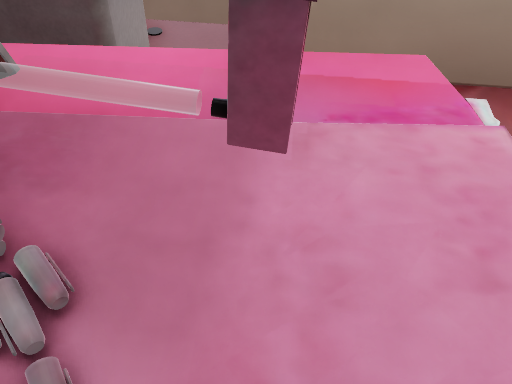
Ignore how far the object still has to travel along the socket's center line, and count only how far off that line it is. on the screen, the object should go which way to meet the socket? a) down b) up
b
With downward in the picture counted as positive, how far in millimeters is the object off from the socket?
+0.9 mm
